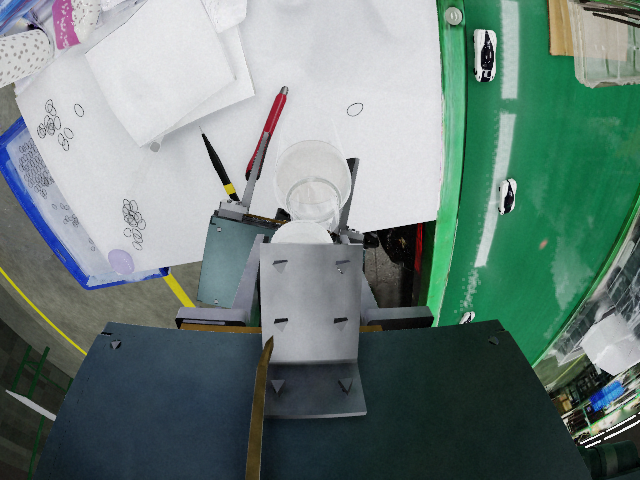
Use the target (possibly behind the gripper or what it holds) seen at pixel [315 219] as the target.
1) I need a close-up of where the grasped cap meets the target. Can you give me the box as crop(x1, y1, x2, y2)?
crop(220, 150, 360, 290)
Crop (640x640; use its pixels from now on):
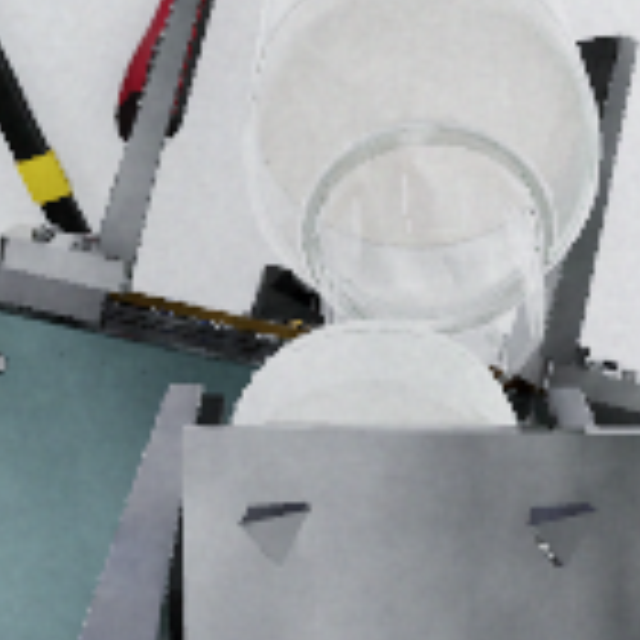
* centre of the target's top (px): (434, 319)
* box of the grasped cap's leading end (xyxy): [229, 317, 517, 570]
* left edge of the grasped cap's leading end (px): (229, 457)
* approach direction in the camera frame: [-0.06, -0.65, 0.76]
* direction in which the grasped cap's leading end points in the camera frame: [-0.07, -0.46, 0.89]
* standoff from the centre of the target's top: 25.9 mm
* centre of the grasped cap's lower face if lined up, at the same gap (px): (443, 436)
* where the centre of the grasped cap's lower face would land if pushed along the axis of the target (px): (371, 331)

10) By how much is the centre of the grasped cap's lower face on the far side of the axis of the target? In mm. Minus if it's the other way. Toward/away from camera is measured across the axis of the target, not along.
1.8

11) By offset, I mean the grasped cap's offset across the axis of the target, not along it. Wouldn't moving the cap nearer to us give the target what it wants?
Yes

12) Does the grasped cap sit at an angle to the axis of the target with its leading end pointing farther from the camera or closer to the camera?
farther

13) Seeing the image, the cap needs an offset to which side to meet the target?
The right

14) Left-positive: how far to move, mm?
-9.3 mm

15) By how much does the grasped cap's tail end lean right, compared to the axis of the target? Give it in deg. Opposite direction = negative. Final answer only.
0.9
